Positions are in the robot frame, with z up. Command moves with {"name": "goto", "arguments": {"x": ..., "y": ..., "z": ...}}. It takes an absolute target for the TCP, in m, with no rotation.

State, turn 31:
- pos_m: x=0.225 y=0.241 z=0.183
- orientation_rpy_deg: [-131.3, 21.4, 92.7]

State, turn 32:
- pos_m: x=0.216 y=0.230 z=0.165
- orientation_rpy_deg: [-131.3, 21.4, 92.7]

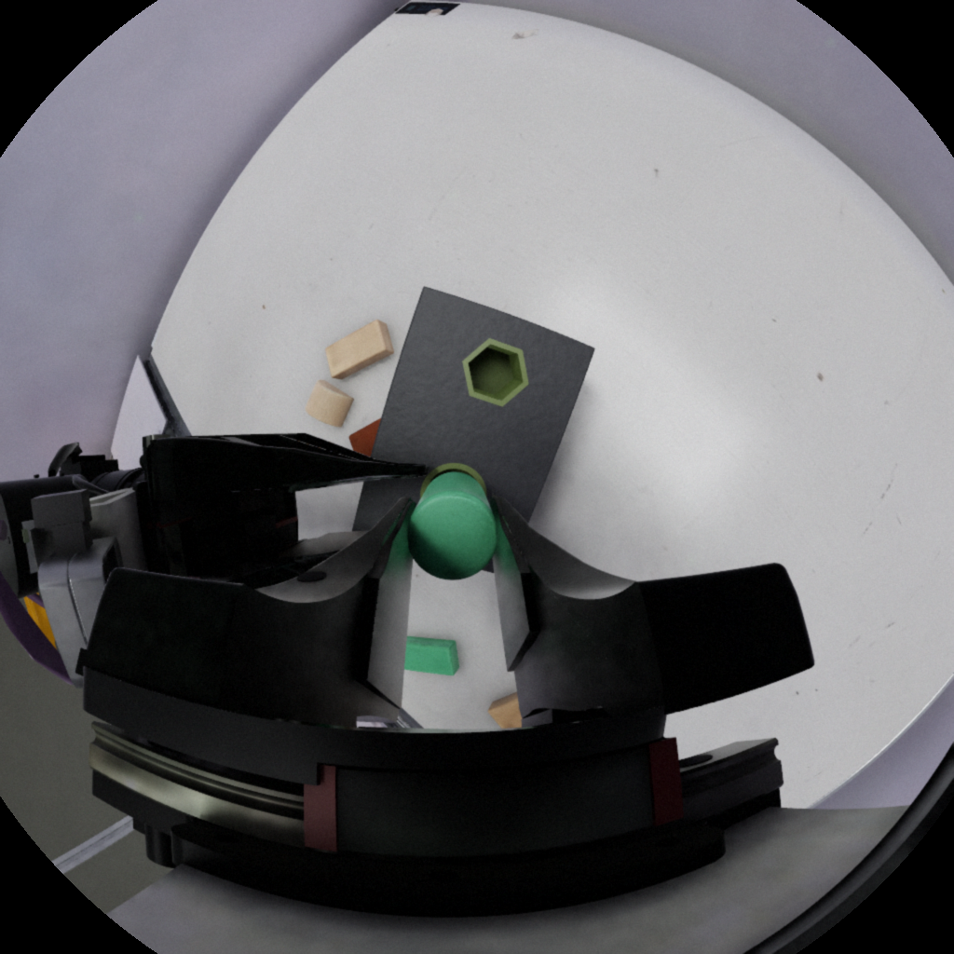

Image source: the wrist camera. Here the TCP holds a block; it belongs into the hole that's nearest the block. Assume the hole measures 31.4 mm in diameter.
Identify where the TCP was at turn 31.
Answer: x=0.225 y=0.241 z=0.183

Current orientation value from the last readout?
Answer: [-131.3, 21.4, 92.7]

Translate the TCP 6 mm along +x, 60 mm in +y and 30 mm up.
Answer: {"name": "goto", "arguments": {"x": 0.222, "y": 0.290, "z": 0.195}}
